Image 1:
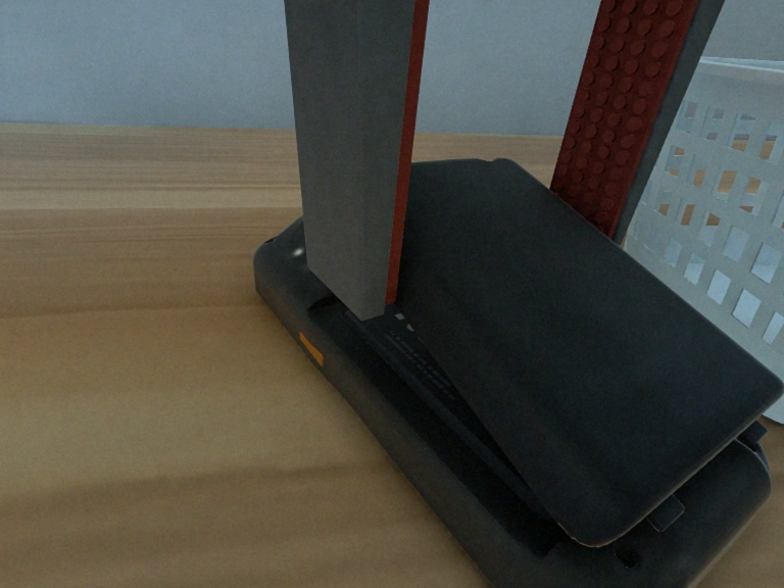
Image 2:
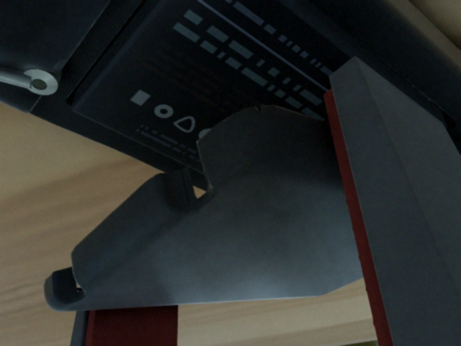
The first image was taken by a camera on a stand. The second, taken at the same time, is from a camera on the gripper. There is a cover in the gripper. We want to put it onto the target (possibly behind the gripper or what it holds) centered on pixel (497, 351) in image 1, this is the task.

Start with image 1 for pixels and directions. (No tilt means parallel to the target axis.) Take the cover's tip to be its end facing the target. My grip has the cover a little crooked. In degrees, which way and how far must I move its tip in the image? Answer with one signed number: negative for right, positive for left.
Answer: -15°
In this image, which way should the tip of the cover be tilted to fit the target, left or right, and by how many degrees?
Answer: Right, 15 degrees
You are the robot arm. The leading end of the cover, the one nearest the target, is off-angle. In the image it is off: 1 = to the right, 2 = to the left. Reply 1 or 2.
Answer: 2
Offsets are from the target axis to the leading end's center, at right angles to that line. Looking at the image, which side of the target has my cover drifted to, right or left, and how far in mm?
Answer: Right, 5.7 mm
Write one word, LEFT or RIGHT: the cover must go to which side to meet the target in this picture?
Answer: LEFT
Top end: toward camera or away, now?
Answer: toward
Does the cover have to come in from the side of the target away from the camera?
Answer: No
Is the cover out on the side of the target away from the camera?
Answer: No
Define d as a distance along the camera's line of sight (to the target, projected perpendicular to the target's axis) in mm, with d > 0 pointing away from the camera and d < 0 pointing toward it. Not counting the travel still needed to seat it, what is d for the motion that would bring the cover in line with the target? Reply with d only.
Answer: 9.4
